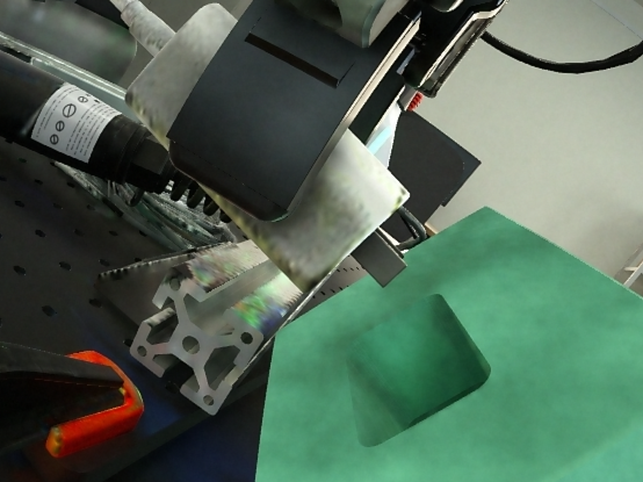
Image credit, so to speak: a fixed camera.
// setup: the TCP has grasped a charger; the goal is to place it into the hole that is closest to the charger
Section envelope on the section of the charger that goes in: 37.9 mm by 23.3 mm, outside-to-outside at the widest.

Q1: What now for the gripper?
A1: Tilt the charger's tail end 11 degrees to the right and 13 degrees toward the viewer, pivoting on its leading end. Move the charger 8 mm to the left. Then guide it straight in.
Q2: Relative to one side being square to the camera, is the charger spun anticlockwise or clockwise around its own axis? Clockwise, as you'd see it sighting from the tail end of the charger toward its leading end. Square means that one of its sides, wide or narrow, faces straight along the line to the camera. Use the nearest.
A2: Clockwise
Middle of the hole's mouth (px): x=405, y=358
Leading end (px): x=395, y=271
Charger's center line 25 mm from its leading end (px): x=305, y=176
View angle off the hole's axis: 60 degrees
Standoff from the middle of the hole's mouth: 17 mm
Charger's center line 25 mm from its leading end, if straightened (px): x=325, y=158
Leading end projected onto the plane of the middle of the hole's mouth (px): x=435, y=338
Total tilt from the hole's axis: 17 degrees
